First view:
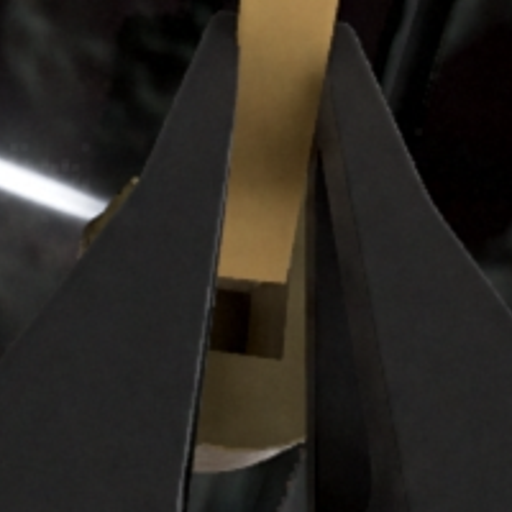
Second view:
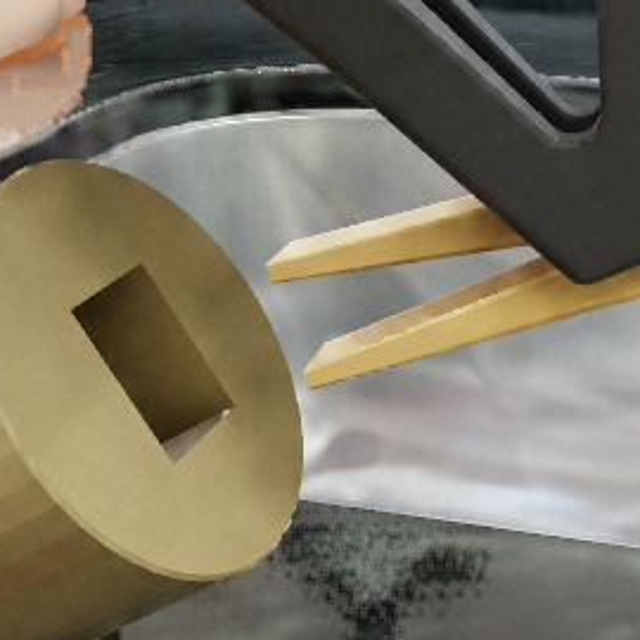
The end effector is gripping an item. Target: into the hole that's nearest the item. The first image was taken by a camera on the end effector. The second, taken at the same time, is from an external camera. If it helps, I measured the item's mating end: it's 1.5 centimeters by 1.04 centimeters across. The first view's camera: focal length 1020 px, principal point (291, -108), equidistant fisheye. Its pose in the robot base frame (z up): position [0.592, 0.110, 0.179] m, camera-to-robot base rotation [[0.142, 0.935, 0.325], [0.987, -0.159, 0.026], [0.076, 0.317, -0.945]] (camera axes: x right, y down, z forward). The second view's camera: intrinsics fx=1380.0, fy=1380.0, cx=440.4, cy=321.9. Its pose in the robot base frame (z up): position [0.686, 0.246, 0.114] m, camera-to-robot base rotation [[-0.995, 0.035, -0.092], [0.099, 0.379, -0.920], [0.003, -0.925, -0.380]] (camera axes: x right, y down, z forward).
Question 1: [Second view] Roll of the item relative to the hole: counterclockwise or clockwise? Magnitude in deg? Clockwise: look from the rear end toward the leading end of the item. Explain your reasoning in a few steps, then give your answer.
Across its leading end, its midline runs from (278, 252) to (320, 375)
Matched to the hole, that would run from (278, 253) to (321, 374)
So it's rolled about 1° clockwise
Answer: Clockwise, 1 degree
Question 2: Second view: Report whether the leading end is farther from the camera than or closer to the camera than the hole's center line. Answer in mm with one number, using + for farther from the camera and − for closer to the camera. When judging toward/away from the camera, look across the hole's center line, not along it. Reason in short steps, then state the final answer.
The second view: leading end at (299, 314), hole at (157, 360)
The first view: leading end at (254, 238), hole at (240, 294)
Let g be the gap along the axis, d the offset away from the second view's camera, and s the offset downward in the second view
s ≈ 3.3 mm
In the second view it looks 16.4 mm out along the axis: 0.8 g + 0.59 d - 0.01 s = 16.4
In the first view it looks -3.6 mm across the axis (right is positive): -0.92 d - 0.4 s = -3.6
Solving: g = 18.7 mm, d = 2.5 mm
Answer: 2.5
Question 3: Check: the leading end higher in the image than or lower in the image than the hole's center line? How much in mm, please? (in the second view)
Lower, 3.3 mm
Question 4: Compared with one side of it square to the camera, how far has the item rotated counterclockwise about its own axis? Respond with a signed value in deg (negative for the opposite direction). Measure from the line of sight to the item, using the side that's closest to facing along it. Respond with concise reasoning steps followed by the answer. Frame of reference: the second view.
Across its leading end, its midline runs from (278, 252) to (320, 375)
Square to the camera, that would run from (282, 250) to (317, 378)
So it's rolled about 12° counterclockwise
Answer: 12
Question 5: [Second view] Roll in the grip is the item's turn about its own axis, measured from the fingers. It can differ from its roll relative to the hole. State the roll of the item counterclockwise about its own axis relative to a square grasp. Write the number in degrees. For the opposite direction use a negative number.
-3
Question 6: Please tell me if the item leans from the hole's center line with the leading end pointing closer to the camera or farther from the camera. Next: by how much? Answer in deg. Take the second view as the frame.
Closer, 11 degrees
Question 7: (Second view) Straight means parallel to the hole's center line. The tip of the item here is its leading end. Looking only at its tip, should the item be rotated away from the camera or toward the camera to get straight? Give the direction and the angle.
Away from the camera, 11°
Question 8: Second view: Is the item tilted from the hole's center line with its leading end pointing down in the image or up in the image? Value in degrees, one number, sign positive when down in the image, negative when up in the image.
-13
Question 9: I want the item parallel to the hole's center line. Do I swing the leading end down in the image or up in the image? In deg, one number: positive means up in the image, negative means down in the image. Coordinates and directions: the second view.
-13
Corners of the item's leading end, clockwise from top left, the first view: (224, 195), (291, 202), (285, 283), (214, 275)
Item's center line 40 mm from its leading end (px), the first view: (279, 57)
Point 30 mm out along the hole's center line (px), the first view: (283, 238)
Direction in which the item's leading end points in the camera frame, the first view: [-0.10, 0.80, 0.59]
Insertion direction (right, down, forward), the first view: [-0.25, 0.60, 0.76]
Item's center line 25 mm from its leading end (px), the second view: (509, 258)
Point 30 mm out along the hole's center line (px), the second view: (355, 250)
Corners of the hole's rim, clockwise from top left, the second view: (69, 309), (141, 263), (235, 405), (173, 465)
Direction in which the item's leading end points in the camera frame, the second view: [-0.94, 0.24, 0.23]
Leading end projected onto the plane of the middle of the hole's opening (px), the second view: (181, 379)
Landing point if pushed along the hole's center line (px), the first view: (230, 272)
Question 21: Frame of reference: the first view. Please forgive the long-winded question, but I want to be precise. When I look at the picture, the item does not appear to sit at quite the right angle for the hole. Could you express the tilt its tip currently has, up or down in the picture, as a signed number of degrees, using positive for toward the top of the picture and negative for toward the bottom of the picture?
-15°
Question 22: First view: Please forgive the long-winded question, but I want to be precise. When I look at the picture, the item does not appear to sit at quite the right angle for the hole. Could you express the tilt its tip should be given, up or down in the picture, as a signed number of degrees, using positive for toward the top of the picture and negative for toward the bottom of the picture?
+15°
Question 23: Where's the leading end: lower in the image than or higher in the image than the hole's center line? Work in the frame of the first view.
Higher
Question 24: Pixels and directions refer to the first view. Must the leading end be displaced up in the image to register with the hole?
No
